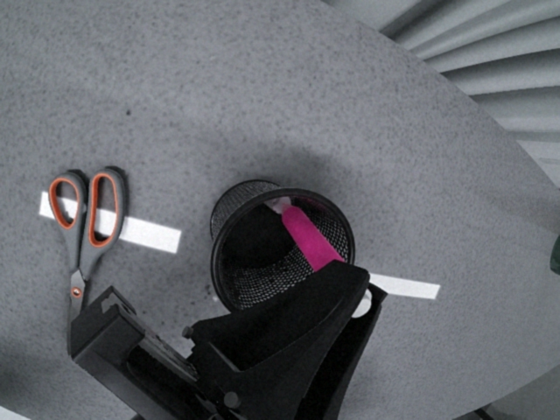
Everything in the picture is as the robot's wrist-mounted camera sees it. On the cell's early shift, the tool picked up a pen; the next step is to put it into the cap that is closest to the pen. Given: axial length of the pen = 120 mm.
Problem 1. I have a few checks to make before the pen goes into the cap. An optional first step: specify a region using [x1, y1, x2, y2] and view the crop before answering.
[230, 140, 330, 240]
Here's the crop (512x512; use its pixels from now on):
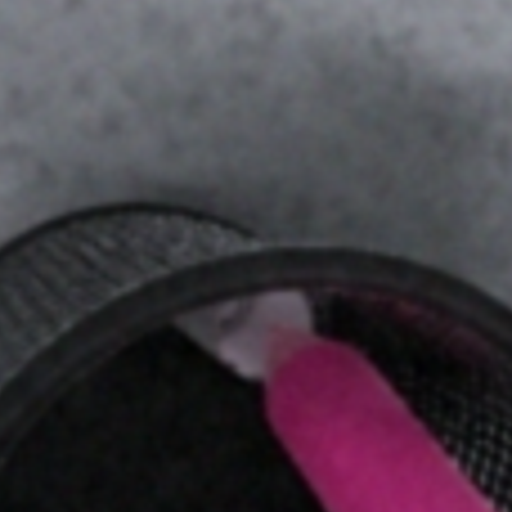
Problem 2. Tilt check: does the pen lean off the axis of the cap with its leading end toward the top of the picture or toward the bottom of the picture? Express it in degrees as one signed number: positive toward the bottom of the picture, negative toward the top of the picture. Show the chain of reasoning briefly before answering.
Leading end at (273, 331)
50 mm back along its center line: (389, 487)
If it were straight, that would be at (393, 406)
The difference has a component of 83.4 px toward the bottom of the picture
At about 8.09 px/mm, that's 83.4 / 8.09 = 10.3 mm
Its rear end leans asin(10.3 / 50) = 12° that way, so its leading end points toward the top of the picture
Answer: -12
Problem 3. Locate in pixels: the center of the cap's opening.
(266, 328)
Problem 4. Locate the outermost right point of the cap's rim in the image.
(311, 325)
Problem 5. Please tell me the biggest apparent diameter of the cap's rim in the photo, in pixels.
94
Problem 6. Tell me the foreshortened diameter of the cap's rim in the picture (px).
89
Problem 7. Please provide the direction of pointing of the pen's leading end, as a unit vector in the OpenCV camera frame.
[-0.27, -0.39, 0.88]
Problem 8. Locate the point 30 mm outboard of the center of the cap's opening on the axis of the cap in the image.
(329, 367)
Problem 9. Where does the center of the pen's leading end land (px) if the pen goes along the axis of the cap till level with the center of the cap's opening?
(266, 326)
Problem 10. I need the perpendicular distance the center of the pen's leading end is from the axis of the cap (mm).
0.2
